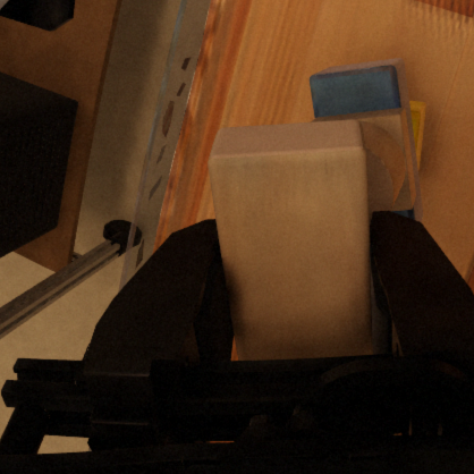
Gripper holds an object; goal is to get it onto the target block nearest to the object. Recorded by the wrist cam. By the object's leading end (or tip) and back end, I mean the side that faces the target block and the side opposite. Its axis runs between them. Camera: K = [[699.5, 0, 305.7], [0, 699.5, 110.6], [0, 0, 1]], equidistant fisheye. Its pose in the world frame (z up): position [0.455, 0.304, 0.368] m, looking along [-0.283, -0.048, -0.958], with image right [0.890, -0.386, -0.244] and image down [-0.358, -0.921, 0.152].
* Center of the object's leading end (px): (299, 251)
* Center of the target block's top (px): (340, 191)
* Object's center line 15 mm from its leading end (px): (298, 292)
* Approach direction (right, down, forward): [0.24, -0.15, 0.96]
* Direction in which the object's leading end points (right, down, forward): [0.00, -0.37, 0.93]
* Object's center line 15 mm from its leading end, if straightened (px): (280, 277)
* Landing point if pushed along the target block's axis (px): (337, 200)

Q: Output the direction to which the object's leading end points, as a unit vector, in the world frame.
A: [-0.13, 0.29, -0.95]

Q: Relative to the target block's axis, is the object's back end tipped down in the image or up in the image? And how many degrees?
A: Down, 13 deg

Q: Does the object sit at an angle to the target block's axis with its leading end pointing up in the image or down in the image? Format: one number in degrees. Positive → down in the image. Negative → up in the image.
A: -13

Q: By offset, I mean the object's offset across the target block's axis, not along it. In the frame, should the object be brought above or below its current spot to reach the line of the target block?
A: Above

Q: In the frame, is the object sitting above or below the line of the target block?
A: Below

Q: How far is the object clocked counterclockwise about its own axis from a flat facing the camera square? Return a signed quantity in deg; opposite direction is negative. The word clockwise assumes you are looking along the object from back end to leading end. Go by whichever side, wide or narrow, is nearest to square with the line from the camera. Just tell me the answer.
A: 5

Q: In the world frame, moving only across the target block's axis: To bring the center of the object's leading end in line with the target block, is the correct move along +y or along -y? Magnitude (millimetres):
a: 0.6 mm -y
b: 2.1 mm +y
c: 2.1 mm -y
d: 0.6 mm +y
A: b

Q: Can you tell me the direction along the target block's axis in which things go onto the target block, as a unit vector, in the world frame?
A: [0.00, 0.00, -1.00]

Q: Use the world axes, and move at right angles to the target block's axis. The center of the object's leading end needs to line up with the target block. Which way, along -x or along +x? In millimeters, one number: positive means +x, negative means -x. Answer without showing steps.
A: 1.7

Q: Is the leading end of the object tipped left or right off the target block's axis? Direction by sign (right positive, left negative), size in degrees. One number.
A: -14
